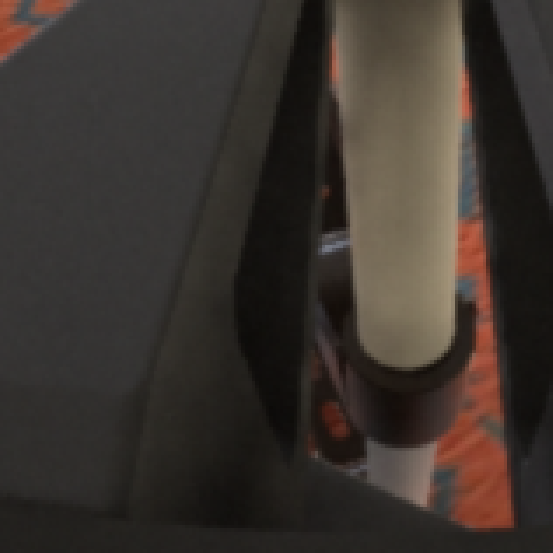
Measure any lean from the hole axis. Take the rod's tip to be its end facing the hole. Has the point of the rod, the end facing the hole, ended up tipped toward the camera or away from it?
Toward the camera
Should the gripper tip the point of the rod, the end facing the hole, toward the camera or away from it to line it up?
Away from it
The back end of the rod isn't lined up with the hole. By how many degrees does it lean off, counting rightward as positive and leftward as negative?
-2°
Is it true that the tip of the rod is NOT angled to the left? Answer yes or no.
yes
